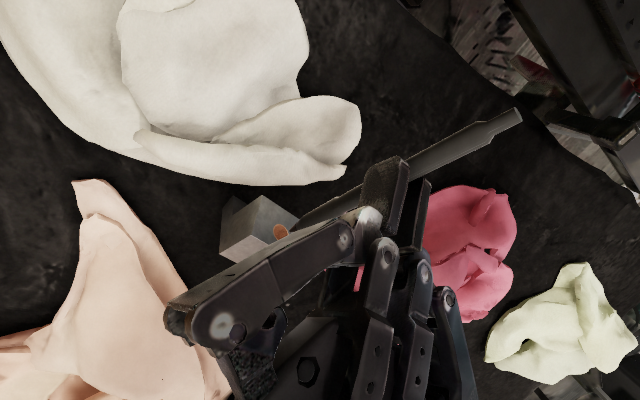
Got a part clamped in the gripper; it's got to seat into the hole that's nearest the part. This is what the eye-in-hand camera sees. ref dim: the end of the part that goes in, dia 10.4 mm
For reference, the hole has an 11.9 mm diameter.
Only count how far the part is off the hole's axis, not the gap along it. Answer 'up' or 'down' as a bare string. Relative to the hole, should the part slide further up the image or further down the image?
up

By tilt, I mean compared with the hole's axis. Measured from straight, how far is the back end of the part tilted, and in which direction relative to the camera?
8°, toward the camera

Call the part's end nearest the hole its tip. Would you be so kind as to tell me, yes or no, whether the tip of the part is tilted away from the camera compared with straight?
Yes
